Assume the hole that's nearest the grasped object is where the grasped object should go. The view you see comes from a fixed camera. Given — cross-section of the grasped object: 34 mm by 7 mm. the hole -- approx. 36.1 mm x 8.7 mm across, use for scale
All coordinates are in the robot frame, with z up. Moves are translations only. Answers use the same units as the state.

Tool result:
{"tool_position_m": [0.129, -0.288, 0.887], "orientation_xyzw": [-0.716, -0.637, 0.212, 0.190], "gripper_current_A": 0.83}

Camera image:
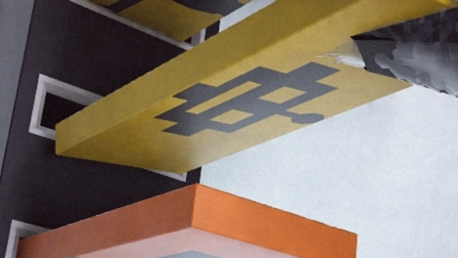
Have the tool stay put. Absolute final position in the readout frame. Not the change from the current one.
[0.129, -0.288, 0.887]
